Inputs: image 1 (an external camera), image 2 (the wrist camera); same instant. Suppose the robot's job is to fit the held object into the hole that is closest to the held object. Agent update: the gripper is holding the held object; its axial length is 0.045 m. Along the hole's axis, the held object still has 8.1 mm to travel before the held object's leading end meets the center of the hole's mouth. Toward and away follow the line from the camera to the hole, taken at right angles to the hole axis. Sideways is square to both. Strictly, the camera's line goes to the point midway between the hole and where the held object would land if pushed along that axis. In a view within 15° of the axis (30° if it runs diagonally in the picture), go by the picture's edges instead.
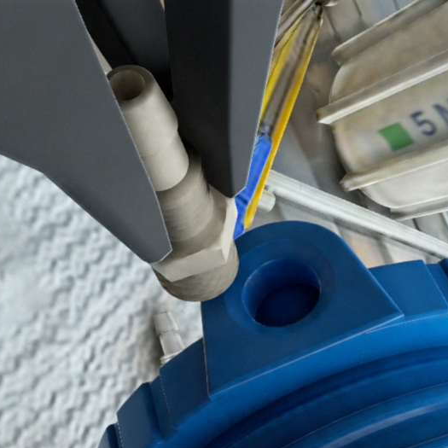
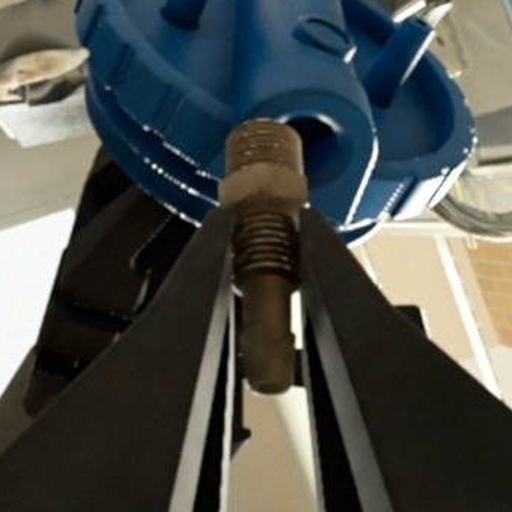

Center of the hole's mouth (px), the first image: (278, 285)
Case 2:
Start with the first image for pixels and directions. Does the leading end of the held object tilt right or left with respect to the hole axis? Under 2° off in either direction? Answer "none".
Left
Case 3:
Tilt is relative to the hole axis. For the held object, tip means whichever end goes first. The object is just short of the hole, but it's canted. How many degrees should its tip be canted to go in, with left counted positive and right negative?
-5°
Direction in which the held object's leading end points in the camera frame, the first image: [0.00, 0.34, 0.94]
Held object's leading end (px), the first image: (197, 265)
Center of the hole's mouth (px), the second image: (304, 151)
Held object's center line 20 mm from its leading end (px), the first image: (172, 202)
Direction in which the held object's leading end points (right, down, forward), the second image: [0.02, -0.70, 0.71]
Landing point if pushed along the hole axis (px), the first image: (213, 291)
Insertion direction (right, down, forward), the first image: [0.17, 0.47, 0.87]
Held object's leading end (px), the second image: (263, 142)
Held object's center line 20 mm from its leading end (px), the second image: (265, 236)
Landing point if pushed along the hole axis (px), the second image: (263, 116)
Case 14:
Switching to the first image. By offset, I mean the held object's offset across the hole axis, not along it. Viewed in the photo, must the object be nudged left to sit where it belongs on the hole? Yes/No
No
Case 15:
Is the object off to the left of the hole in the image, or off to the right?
It's off to the left.
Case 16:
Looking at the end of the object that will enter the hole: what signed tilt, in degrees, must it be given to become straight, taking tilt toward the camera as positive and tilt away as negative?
12°
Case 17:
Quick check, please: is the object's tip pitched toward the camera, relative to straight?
No
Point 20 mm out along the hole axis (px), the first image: (245, 213)
